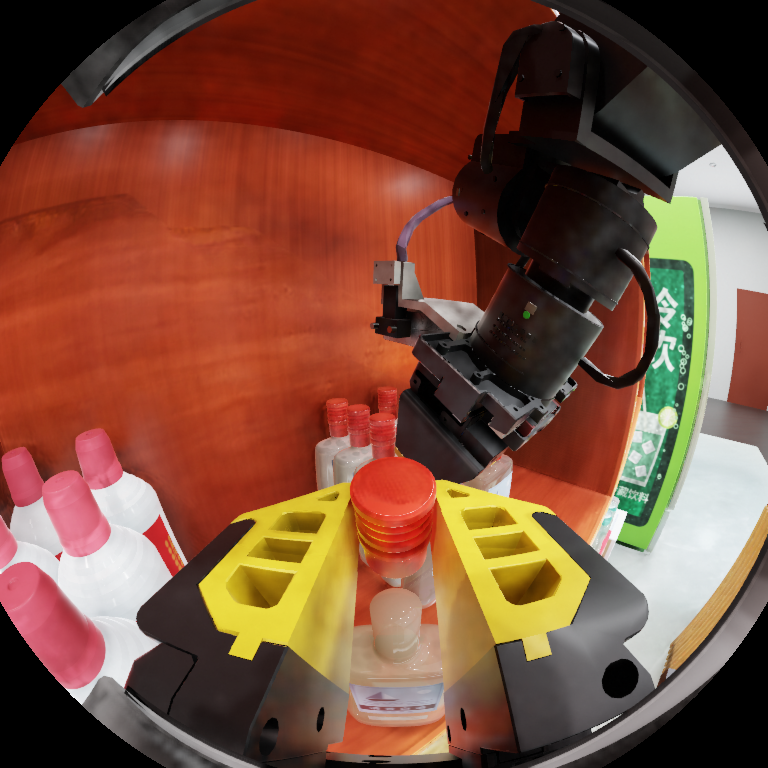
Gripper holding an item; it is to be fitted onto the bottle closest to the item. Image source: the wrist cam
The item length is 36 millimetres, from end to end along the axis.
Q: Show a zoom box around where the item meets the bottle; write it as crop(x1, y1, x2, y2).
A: crop(260, 370, 580, 690)
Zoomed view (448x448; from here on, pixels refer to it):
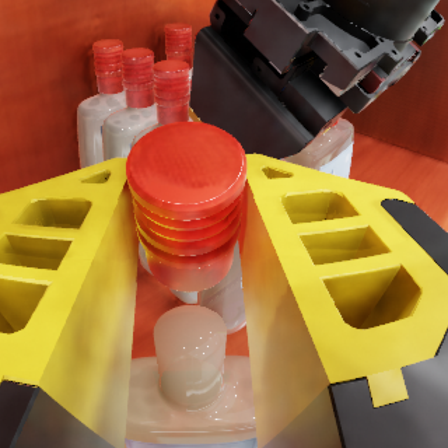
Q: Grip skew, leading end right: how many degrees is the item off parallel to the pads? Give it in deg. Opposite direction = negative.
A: 0
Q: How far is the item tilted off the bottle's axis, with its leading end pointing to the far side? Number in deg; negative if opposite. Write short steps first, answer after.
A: If it were straight, the item would be seen about 44° from end-on
It's seen about 29° from end-on
Its top leans 44 - 29 = 15° to the near side, so its leading end points to the far side
Answer: 15
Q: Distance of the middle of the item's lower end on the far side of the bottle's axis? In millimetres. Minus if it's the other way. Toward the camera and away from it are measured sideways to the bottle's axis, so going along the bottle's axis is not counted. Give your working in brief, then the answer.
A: Leading end at [190, 256], bottle at [190, 331]
Gap along the axis ≈ 19.0 mm
Pushed straight on, it lands at [191, 302]
Its miss has a component of 29.5 px to the far side
Scale that way ≈ 2.87 px/mm
Offset = 29.5 / 2.87 = 10.3 mm
Answer: 10.3
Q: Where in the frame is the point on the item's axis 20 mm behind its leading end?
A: [188, 210]
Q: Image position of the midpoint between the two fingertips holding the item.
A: [187, 174]
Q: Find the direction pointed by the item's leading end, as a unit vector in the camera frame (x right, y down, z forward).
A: [0.05, 0.87, 0.48]
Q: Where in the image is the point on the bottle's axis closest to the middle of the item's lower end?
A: [188, 287]
